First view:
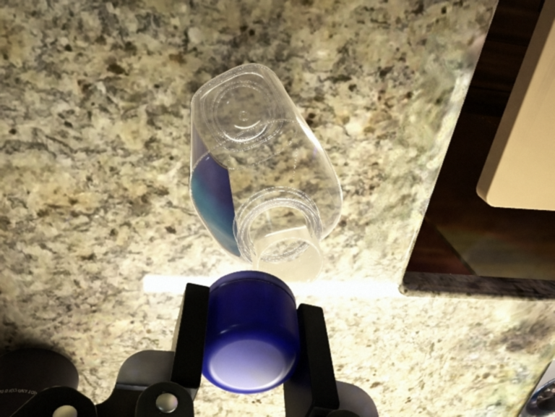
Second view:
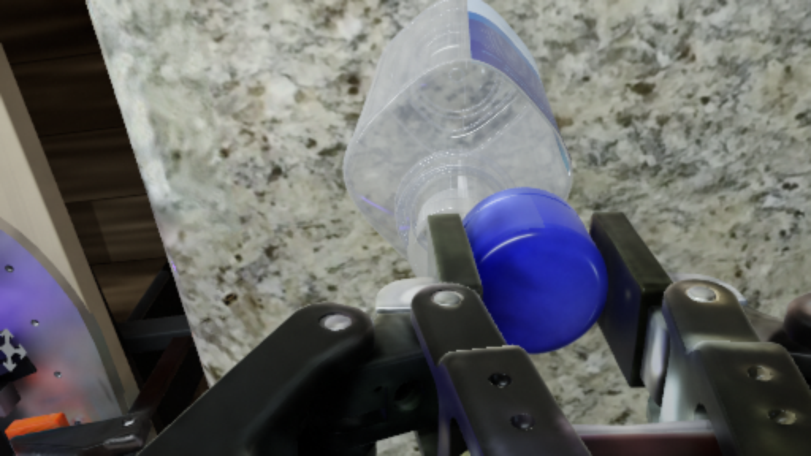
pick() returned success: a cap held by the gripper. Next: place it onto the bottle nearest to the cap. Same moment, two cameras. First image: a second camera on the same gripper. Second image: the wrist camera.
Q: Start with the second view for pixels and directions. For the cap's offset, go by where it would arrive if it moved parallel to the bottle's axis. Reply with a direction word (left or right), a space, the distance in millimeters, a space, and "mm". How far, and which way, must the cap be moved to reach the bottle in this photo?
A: left 14.8 mm
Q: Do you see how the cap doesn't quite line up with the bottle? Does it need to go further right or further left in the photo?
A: It needs to go further left.
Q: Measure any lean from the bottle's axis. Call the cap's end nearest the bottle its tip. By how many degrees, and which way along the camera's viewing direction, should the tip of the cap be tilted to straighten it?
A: 3° toward the camera
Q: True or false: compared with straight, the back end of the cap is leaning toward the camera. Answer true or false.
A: true
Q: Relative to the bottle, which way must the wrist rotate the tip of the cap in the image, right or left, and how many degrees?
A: Right, 6 degrees
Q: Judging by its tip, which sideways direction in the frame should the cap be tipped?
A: Right
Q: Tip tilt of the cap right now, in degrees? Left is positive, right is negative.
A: +6°
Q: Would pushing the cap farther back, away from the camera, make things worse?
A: No
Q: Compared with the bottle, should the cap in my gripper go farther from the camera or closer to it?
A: It should go farther from the camera.
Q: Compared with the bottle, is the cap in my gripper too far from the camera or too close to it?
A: It's too close to the camera.
